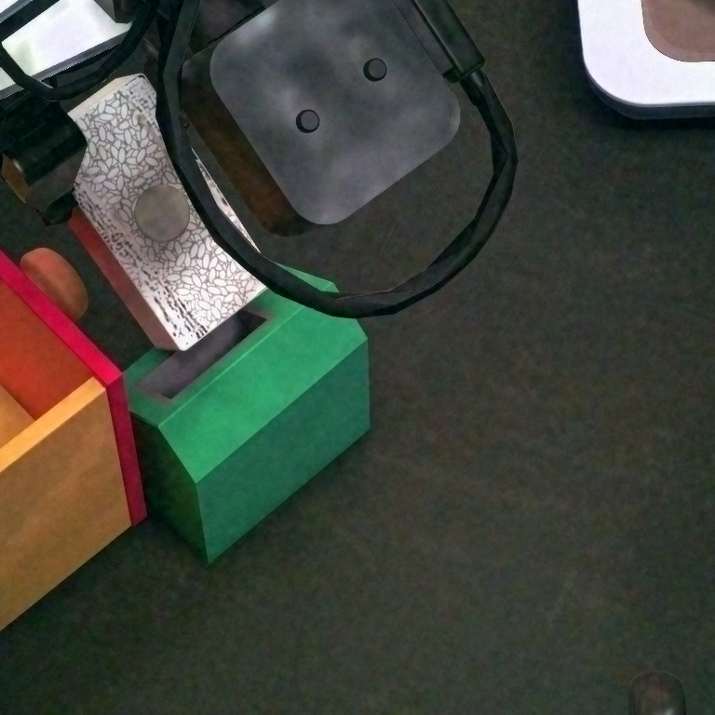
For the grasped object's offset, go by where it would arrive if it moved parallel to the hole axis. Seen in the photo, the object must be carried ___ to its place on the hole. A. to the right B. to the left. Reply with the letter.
B
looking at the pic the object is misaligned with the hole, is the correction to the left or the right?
to the left
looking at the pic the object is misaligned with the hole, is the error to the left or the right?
to the right
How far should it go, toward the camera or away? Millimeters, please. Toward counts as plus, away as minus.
+3.7 mm
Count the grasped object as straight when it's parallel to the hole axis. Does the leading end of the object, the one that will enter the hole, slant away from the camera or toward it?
toward
